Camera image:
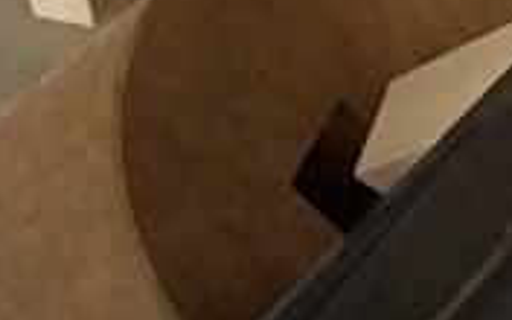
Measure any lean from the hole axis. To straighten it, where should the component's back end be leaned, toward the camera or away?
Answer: It should be leaned away from the camera.
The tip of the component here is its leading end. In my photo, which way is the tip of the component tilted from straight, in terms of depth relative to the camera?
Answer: Away from the camera
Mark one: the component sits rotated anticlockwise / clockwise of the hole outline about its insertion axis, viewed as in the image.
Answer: anticlockwise
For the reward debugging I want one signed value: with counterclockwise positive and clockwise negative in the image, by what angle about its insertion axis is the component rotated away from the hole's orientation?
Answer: 11°
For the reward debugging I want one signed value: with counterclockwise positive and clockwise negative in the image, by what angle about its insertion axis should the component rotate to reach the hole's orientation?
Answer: -11°
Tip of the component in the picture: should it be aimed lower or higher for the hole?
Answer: lower
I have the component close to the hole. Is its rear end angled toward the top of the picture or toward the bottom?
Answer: Bottom
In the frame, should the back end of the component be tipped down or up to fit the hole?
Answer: up
